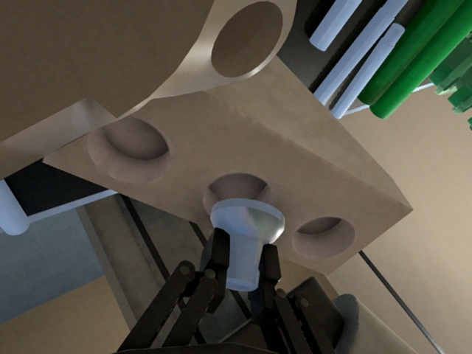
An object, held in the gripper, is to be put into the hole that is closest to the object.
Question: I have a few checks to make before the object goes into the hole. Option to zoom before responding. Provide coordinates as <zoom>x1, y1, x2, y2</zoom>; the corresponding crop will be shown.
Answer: <zoom>130, 120, 330, 320</zoom>
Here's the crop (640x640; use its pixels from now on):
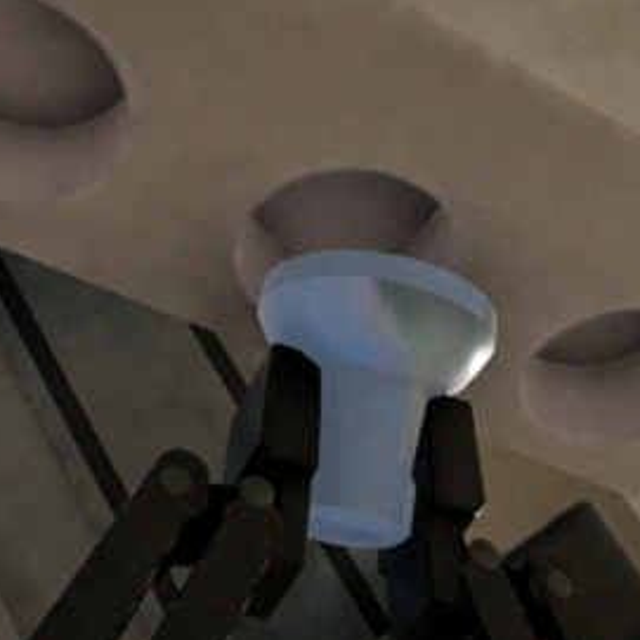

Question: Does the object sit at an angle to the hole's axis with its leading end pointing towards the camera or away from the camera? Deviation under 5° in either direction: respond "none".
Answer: towards

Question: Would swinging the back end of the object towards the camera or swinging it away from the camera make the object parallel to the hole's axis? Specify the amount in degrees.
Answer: towards, 19°

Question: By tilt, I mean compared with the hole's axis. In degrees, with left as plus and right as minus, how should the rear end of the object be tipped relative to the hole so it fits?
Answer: -12°

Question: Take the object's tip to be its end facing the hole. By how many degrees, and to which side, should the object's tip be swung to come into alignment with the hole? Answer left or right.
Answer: 12 degrees, left
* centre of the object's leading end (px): [378, 308]
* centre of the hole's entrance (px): [346, 258]
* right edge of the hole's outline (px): [459, 252]
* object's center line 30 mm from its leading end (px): [346, 509]
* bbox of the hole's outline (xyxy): [234, 168, 459, 336]
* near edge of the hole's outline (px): [340, 168]
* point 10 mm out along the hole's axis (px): [348, 303]
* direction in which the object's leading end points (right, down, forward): [0.16, -0.83, 0.53]
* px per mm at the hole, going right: 6.3
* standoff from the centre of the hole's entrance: 1.13 cm
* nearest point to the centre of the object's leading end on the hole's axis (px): [348, 309]
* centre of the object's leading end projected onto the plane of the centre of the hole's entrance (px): [374, 257]
